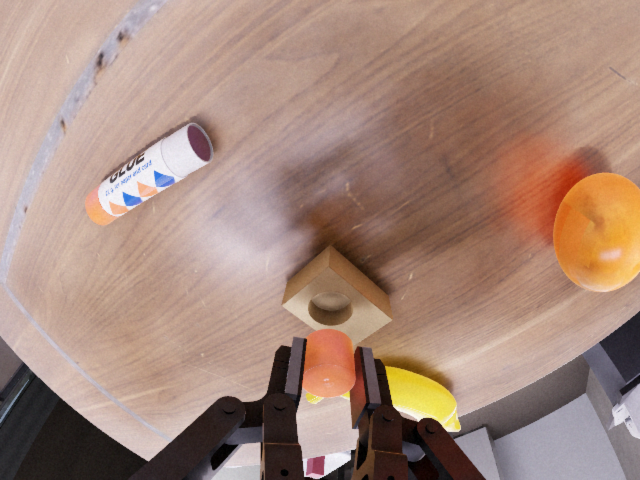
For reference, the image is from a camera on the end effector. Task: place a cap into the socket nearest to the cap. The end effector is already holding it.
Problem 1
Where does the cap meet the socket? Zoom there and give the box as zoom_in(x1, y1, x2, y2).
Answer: zoom_in(260, 260, 410, 410)
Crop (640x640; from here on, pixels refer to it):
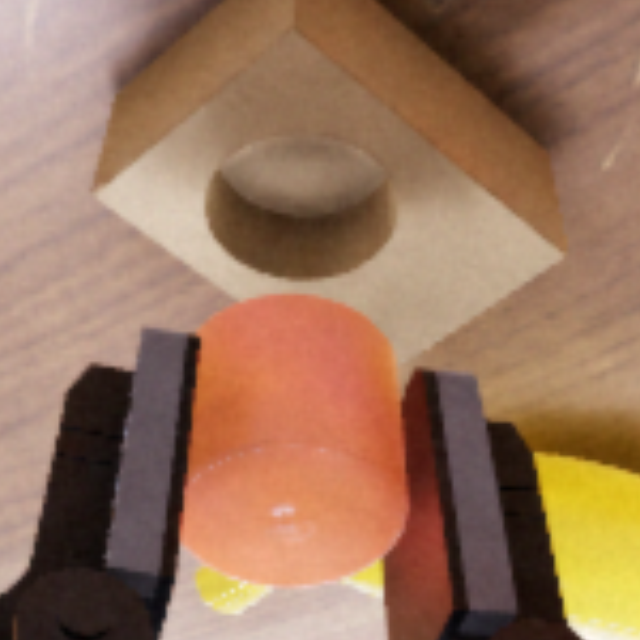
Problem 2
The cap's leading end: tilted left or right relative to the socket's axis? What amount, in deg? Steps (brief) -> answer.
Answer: Leading end at (289, 375)
20 mm back along its center line: (288, 490)
If it were straight, that would be at (282, 501)
The difference has a component of 5.9 px right
At about 8.76 px/mm, that's 5.9 / 8.76 = 0.7 mm
Its tail end leans asin(0.7 / 20) = 2° that way, so its leading end points left
=> 2 degrees left
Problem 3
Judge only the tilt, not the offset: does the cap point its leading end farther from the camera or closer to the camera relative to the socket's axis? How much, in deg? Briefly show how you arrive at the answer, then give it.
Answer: If it were straight, the cap would be seen about 48° from end-on
It's seen about 42° from end-on
Its tail end leans 48 - 42 = 6° closer to the camera, so its leading end points farther from the camera
=> 6 degrees farther
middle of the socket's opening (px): (301, 210)
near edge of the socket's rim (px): (304, 134)
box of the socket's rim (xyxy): [204, 134, 398, 280]
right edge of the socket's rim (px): (397, 214)
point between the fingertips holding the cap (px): (293, 443)
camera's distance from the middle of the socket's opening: 19.1 cm
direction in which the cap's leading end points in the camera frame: [0.02, -0.37, 0.93]
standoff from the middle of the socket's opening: 32.3 mm
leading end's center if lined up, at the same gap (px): (292, 375)
